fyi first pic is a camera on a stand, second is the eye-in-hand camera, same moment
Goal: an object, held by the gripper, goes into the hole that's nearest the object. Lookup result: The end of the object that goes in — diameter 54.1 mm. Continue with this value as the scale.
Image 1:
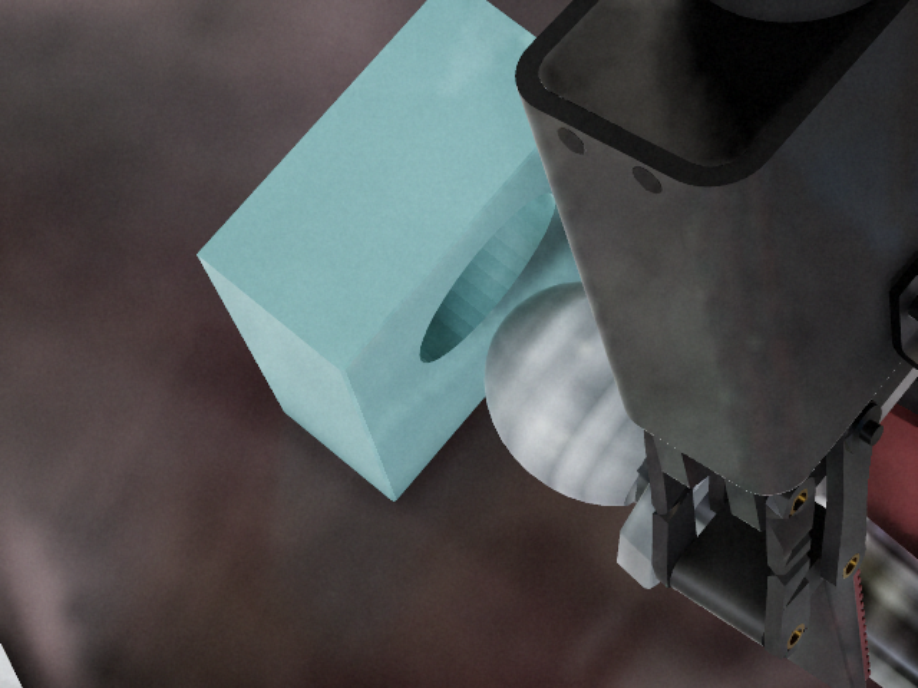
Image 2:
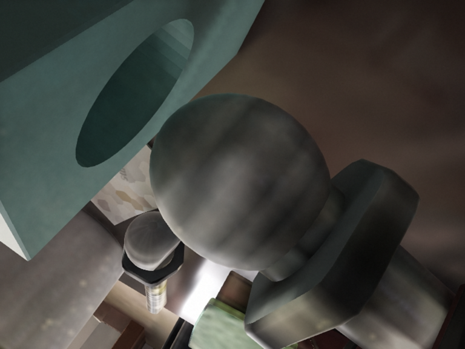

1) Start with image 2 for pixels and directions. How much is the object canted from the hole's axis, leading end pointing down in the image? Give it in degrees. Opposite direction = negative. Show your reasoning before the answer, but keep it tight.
Leading end at (168, 122)
50 mm back along its center line: (284, 217)
If it were straight, that would be at (287, 213)
The difference has a component of 5.3 px down in the image
At about 2.98 px/mm, that's 5.3 / 2.98 = 1.8 mm
Its tail end leans asin(1.8 / 50) = 2° that way, so its leading end points up in the image
So: -2
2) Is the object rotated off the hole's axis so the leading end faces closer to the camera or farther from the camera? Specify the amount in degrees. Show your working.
If it were straight, the object would be seen about 79° from end-on
It's seen about 78° from end-on
Its tail end leans 79 - 78 = 1° closer to the camera, so its leading end points farther from the camera
So: Farther, 1°
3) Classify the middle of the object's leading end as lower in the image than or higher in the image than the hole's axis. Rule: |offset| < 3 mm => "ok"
ok
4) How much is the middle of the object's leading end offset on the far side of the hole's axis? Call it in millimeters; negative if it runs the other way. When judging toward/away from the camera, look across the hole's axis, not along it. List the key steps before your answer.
Image 2: leading end at (168, 122), hole at (140, 97)
Image 1: leading end at (507, 320), hole at (488, 279)
Let g be the gap along the axis, d the offset away from image 2's camera, and s the offset downward in image 2
s ≈ 0.7 mm
In image 2 it looks 11.6 mm out along the axis: 0.96 g + 0.29 d = 11.6
In image 1 it looks 5.3 mm across the axis (down is positive): 0.93 d + 0.37 s = 5.3
Solving: g = 10.4 mm, d = 5.4 mm
So: 5.4
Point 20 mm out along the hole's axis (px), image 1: (547, 325)
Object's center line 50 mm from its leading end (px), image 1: (657, 439)
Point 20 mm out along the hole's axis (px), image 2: (190, 136)
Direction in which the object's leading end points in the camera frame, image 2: [-0.77, -0.64, -0.03]
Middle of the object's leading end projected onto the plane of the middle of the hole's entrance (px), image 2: (142, 102)
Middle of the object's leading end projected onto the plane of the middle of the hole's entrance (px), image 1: (476, 295)
